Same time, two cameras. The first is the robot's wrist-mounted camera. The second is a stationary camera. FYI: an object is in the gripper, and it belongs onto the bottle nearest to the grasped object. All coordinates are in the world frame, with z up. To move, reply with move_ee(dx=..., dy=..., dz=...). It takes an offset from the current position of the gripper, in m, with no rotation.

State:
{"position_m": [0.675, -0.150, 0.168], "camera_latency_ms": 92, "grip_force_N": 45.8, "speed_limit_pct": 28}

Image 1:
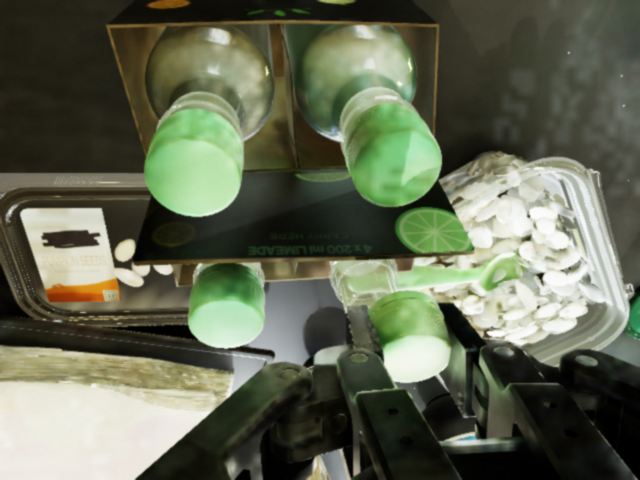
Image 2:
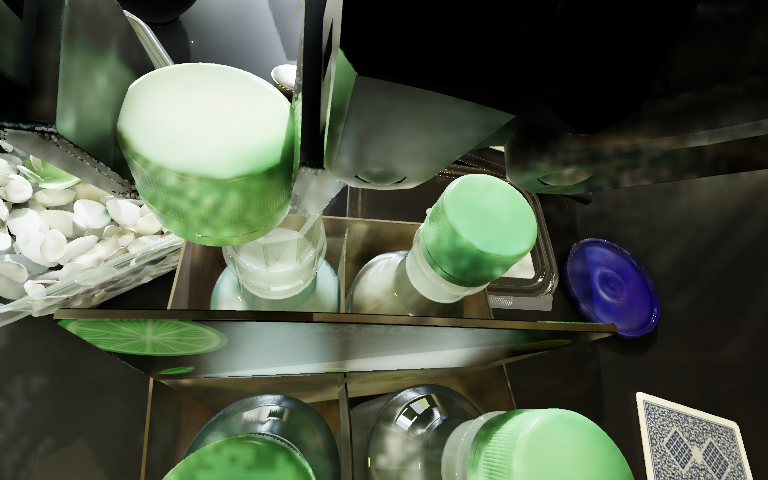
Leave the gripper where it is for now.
move_ee(dx=0.000, dy=0.000, dz=0.000)
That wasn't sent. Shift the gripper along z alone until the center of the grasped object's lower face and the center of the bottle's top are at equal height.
move_ee(dx=0.000, dy=0.000, dz=-0.007)
